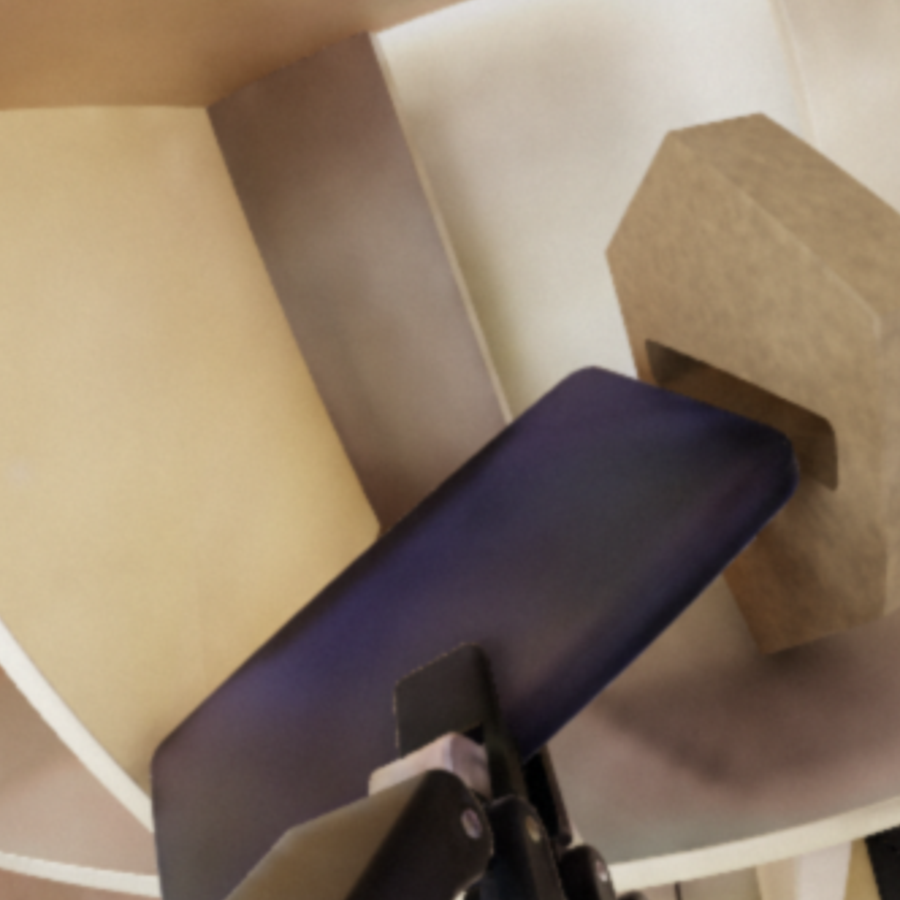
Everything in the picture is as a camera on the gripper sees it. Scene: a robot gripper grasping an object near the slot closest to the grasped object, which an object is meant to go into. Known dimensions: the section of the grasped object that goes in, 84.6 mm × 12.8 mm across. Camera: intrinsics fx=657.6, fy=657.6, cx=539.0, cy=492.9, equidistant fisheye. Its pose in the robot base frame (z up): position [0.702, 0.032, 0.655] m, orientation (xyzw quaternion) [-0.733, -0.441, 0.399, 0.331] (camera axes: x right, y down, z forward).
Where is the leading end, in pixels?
(683, 404)
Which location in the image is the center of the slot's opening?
(724, 397)
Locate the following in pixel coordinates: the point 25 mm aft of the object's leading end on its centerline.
(614, 468)
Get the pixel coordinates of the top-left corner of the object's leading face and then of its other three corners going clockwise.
(590, 358), (792, 428), (804, 467), (606, 388)
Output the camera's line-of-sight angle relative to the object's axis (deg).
65.8
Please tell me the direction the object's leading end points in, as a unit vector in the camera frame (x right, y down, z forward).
[0.73, -0.66, 0.17]
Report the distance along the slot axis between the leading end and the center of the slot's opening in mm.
11.3 mm
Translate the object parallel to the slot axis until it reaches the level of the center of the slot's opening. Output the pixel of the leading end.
(720, 388)
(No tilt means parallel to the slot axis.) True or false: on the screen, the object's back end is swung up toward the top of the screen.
False
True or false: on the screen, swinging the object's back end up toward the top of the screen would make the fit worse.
False
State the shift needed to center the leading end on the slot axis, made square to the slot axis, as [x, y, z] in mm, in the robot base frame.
[1.4, 0.0, -2.2]
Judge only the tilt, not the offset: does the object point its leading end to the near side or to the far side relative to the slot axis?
Far side
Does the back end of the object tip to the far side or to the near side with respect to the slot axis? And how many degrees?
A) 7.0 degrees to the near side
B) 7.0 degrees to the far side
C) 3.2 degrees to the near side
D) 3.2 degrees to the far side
C
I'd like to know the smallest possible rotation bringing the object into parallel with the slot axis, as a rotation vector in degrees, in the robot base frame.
[-15, 0, -11]
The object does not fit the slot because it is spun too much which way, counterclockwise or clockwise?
clockwise
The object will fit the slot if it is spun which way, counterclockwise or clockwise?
counterclockwise
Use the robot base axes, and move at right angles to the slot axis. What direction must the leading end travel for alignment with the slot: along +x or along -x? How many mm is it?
1.4 mm +x
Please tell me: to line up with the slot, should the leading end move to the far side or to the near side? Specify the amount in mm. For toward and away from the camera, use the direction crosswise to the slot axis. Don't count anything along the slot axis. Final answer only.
0.3 mm to the near side
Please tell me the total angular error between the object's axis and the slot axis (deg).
18.6
